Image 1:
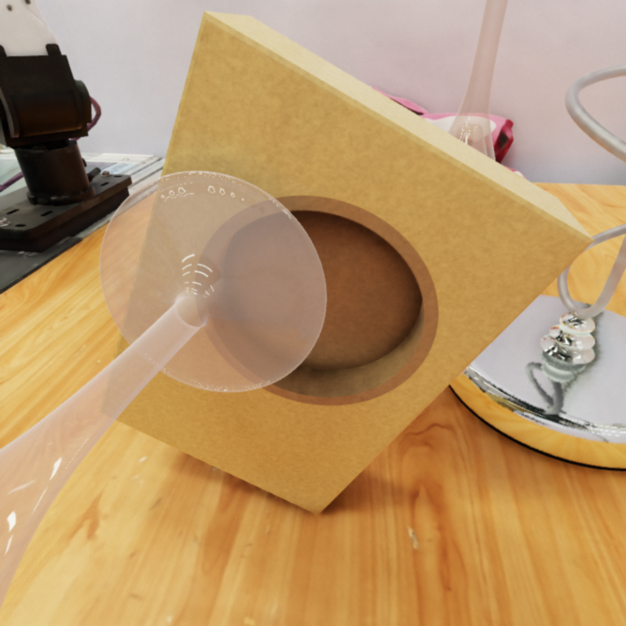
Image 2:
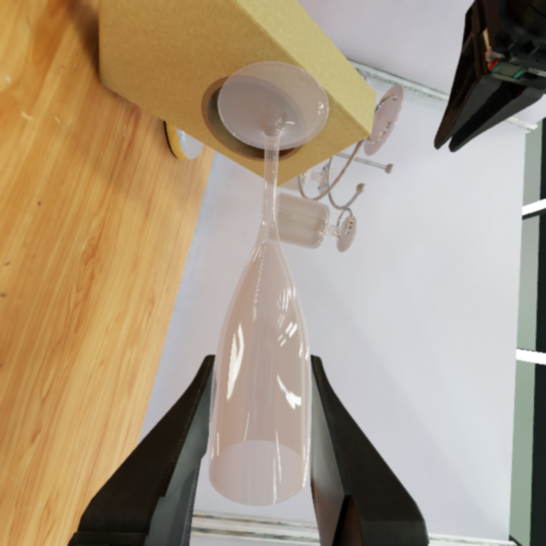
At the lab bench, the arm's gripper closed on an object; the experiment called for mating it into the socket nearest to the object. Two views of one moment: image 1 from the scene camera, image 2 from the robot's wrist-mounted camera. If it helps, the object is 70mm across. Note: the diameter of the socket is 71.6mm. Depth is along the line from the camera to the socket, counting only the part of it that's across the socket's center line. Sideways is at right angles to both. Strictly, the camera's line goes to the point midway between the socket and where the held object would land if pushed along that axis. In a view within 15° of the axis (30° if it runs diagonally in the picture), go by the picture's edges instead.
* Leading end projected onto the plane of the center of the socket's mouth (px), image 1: (223, 276)
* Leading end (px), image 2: (273, 112)
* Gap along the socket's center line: 9.6 mm
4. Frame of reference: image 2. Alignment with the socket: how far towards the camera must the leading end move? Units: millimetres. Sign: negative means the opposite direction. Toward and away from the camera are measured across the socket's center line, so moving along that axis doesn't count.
-29.2
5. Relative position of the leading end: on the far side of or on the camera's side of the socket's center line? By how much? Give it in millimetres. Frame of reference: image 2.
Camera's side, 29.2 mm
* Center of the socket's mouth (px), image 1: (311, 316)
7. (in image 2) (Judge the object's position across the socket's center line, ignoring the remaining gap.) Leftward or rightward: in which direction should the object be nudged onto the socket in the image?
Leftward
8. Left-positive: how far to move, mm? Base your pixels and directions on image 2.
10.3 mm
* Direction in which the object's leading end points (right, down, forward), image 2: [0.04, -0.99, 0.12]
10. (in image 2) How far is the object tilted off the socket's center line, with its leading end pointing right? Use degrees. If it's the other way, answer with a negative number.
-10
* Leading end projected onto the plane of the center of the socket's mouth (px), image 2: (276, 100)
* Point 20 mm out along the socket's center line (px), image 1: (297, 354)
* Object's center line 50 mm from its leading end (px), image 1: (122, 380)
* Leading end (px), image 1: (212, 291)
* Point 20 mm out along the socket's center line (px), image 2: (248, 150)
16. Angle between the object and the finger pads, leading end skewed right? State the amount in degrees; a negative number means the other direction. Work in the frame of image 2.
0
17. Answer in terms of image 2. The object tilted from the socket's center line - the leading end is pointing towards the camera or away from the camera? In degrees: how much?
Towards, 2 degrees
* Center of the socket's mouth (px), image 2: (254, 127)
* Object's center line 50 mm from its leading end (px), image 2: (270, 186)
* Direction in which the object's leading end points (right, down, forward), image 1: [0.14, -0.40, 0.91]
